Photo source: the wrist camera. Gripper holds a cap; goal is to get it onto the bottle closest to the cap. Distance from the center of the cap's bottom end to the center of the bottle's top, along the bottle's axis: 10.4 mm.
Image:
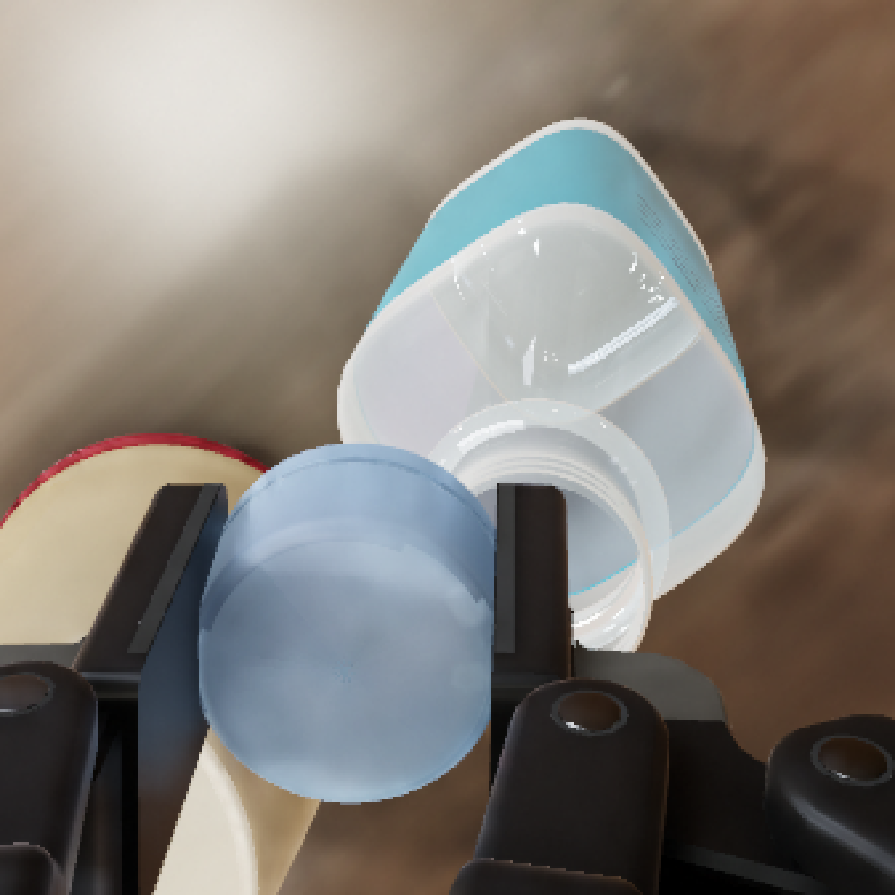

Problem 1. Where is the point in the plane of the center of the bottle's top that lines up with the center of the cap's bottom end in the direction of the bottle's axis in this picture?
[375, 534]

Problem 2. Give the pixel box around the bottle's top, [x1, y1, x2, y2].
[412, 472, 651, 708]

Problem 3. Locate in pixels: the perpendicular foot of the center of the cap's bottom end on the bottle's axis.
[526, 636]

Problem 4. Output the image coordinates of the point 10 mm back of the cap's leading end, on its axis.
[351, 633]

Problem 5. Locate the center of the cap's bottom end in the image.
[360, 575]

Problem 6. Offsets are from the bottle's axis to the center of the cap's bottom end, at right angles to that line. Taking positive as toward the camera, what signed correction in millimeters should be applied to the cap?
-1.7 mm

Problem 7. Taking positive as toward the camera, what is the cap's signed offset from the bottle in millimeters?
+1.7 mm

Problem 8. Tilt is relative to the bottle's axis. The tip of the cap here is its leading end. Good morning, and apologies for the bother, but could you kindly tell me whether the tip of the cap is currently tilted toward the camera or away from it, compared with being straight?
Toward

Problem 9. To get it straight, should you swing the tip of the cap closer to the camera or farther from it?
farther

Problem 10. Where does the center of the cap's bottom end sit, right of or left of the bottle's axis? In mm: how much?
18.5 mm left

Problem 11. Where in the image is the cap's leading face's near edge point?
[391, 443]

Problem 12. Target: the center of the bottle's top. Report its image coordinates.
[531, 590]
